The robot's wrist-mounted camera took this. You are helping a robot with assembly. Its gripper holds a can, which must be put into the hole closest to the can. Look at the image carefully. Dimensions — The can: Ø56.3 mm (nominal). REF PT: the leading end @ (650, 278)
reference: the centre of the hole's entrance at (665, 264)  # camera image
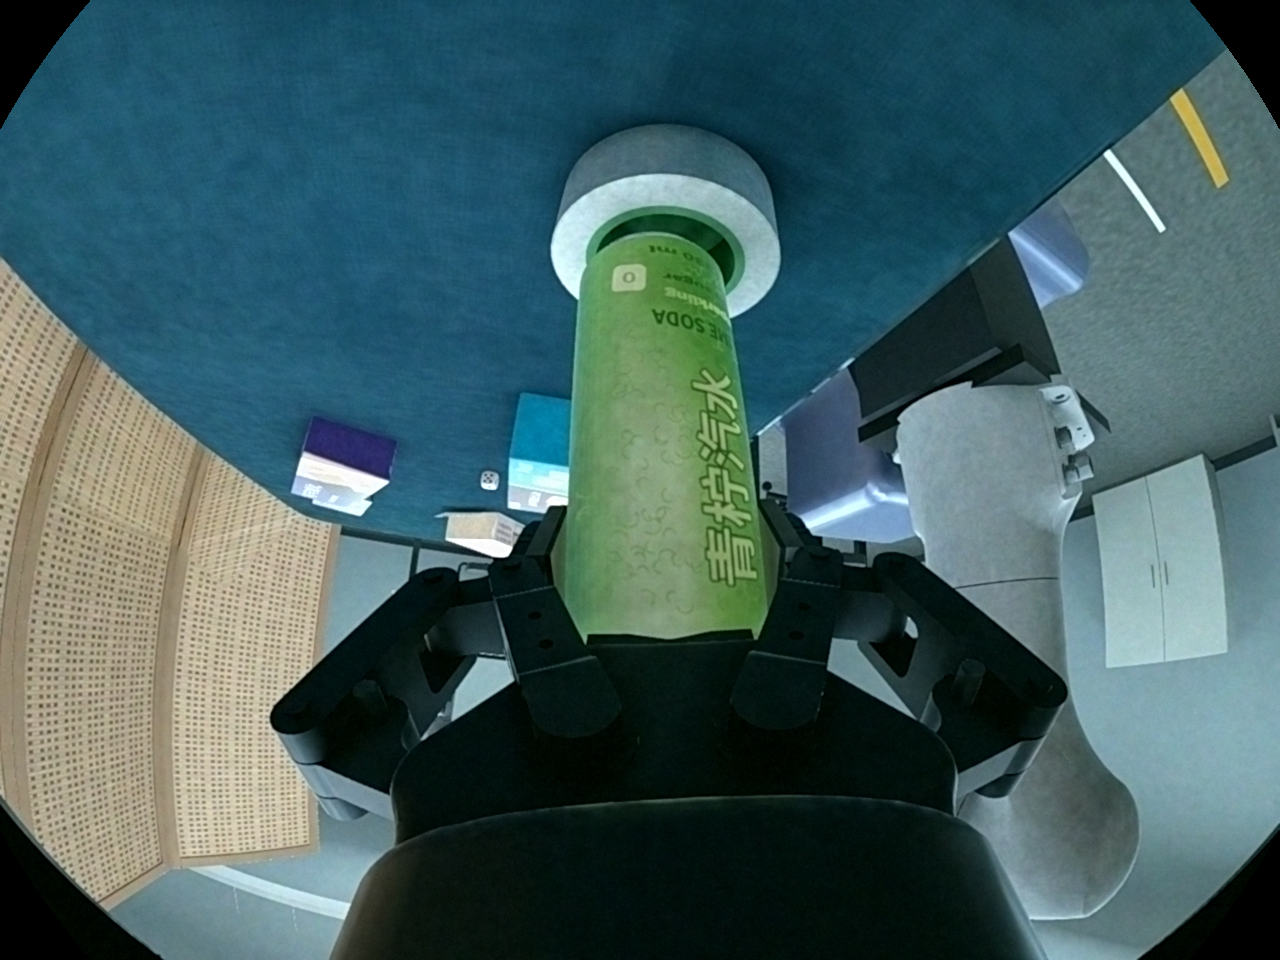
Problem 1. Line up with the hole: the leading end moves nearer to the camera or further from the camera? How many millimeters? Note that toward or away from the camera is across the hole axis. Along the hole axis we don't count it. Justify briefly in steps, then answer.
Leading end at (650, 278), hole at (665, 264)
Gap along the axis ≈ 10.0 mm
Pushed straight in, it lands at (652, 260)
Its miss has a component of 3.3 px nearer to the camera
Scale that way ≈ 1.6 px/mm
Offset = 3.3 / 1.6 = 2.1 mm
So: 2.1 mm further

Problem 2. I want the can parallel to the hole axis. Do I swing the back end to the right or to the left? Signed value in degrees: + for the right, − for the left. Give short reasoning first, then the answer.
Leading end at (650, 278)
50 mm back along its center line: (655, 377)
If it were straight, that would be at (643, 385)
The difference has a component of 12.4 px to the right
At about 2.88 px/mm, that's 12.4 / 2.88 = 4.3 mm
Its back end leans asin(4.3 / 50) = 5° that way, so its leading end points to the left
So: -5

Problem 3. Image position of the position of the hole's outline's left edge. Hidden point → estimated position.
(595, 261)

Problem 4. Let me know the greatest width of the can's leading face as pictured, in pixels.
125

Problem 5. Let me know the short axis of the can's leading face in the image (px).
89

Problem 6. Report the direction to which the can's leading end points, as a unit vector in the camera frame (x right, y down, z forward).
[-0.02, -0.91, 0.41]

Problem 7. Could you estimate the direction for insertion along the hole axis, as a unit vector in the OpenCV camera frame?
[0.06, -0.95, 0.31]

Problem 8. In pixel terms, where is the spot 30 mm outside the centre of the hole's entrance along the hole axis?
(662, 321)
